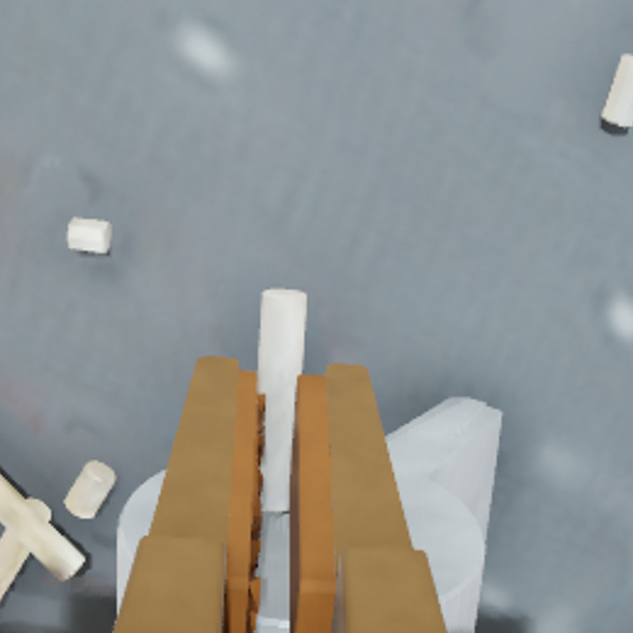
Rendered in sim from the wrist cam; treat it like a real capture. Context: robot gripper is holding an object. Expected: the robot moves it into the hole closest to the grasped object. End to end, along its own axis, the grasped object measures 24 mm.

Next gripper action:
Swing the object's rear end 11° nearer to the camera, pivoting on its leading end. Shift the object 0.0035 m to the right and 0.0022 m nearer to the camera. Then guide it straight in.
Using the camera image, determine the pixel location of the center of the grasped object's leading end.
(271, 506)
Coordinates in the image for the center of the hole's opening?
(302, 525)
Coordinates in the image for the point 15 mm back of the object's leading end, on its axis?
(279, 371)
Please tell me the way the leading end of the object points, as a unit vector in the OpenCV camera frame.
[-0.06, 1.00, -0.02]
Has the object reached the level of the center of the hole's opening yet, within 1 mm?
yes
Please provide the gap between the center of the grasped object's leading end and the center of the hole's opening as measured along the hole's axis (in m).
0.0009
